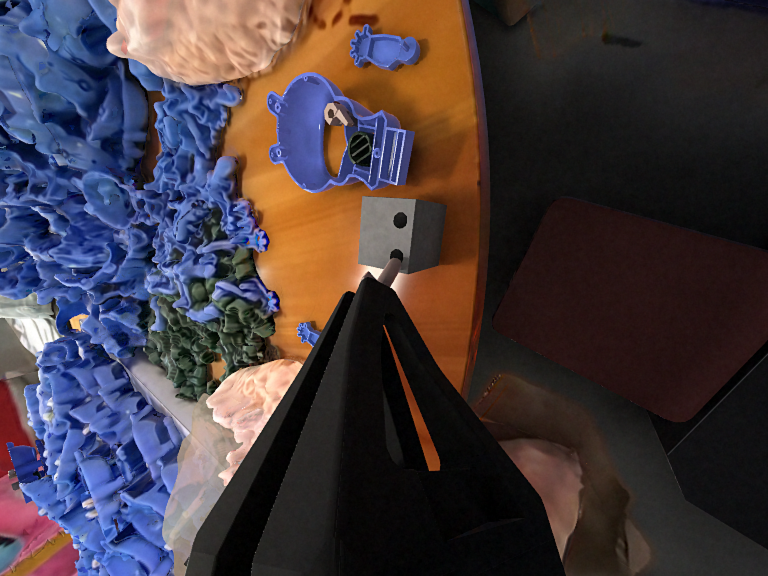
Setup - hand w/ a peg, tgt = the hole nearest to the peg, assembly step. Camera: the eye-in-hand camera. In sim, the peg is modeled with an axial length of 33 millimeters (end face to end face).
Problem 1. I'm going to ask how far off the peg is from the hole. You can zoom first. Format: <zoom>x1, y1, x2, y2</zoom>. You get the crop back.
<zoom>340, 210, 440, 310</zoom>
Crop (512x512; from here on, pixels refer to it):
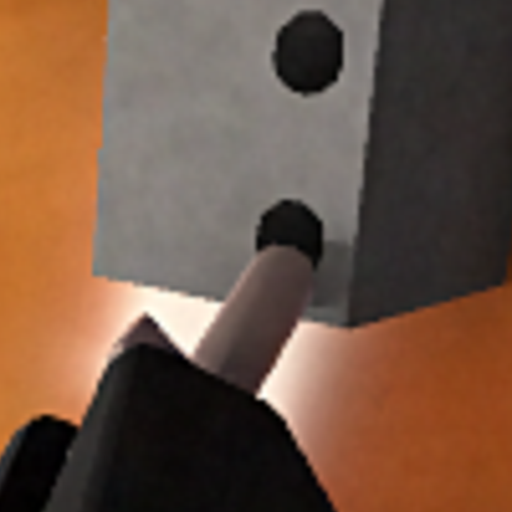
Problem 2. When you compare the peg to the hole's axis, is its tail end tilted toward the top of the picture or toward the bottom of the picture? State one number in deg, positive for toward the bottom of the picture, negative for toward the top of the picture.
+22.4
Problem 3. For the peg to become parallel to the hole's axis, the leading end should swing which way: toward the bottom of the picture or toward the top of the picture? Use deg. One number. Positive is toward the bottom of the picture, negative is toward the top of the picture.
+22.4
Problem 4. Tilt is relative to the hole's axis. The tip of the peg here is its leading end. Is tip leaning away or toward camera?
away
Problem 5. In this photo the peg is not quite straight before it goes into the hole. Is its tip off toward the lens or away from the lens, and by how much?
Away from the lens, 9.0°
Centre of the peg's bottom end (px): [284, 275]
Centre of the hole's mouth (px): [290, 239]
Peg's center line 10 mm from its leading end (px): [252, 328]
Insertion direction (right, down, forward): [0.54, -0.17, 0.82]
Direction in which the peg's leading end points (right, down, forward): [0.30, -0.52, 0.80]
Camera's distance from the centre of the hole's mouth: 13.4 cm
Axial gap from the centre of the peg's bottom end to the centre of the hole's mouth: 3.1 mm
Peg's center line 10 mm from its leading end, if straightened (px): [225, 287]
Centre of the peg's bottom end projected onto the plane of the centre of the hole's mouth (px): [300, 272]
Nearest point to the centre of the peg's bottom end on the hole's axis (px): [272, 242]
